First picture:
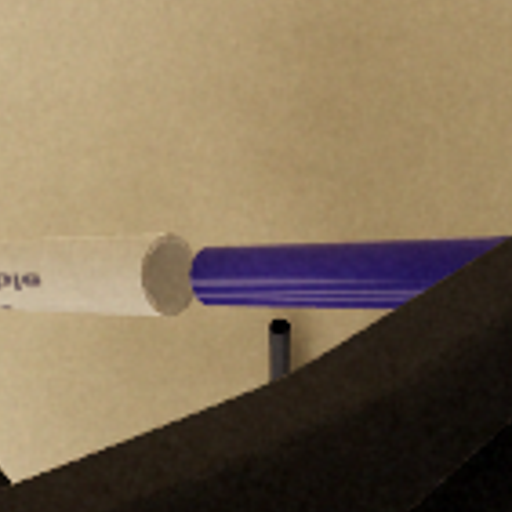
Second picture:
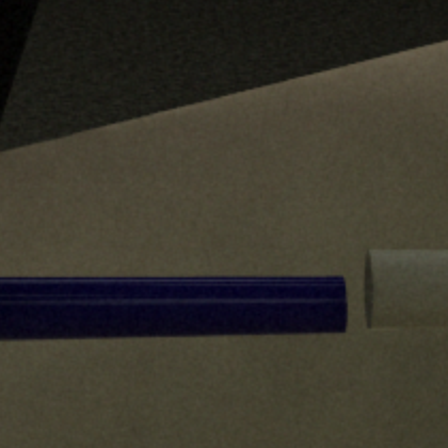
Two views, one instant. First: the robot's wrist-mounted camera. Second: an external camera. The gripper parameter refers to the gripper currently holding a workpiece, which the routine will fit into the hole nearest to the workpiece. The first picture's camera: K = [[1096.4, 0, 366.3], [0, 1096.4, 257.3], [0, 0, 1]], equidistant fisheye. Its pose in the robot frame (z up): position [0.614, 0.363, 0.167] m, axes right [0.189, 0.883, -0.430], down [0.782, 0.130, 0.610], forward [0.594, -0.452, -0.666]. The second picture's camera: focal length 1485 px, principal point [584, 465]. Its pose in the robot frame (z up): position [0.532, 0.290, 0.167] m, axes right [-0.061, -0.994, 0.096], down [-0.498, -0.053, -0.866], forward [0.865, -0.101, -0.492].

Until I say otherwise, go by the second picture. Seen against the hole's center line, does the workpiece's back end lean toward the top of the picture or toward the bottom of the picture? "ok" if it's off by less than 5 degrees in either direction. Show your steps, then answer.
Leading end at [344, 304]
30 mm back along its center line: [42, 308]
If it were straight, that would be at [41, 305]
The difference has a component of 3.2 px toward the bottom of the picture
At about 10.06 px/mm, that's 3.2 / 10.06 = 0.3 mm
Its back end leans asin(0.3 / 30) = 1° that way, so its leading end points toward the top of the picture
Answer: ok
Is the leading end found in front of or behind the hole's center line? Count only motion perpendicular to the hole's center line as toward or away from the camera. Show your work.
The second picture: leading end at [344, 304], hole at [368, 289]
The first picture: leading end at [210, 276], hole at [170, 275]
Let g be the gap along the axis, d the offset away from the second picture's camera, and s the offset downward in the second picture
s ≈ 1.6 mm
In the second picture it looks 2.6 mm out along the axis: 0.99 g + 0.12 d = 2.6
In the first picture it looks 4.0 mm out along the axis: 0.72 g + 0.62 d + 0.32 s = 4.0
Solving: g = 2.3 mm, d = 3.0 mm
Answer: Behind
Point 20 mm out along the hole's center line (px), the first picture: [334, 275]
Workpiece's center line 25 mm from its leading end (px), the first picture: [426, 274]
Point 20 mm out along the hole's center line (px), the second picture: [168, 289]
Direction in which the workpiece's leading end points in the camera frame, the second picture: [0.97, -0.04, 0.26]
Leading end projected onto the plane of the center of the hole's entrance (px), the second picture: [365, 304]
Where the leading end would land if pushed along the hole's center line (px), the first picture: [194, 275]
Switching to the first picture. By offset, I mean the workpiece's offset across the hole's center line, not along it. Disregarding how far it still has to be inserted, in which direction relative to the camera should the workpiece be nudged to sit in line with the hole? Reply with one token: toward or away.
toward
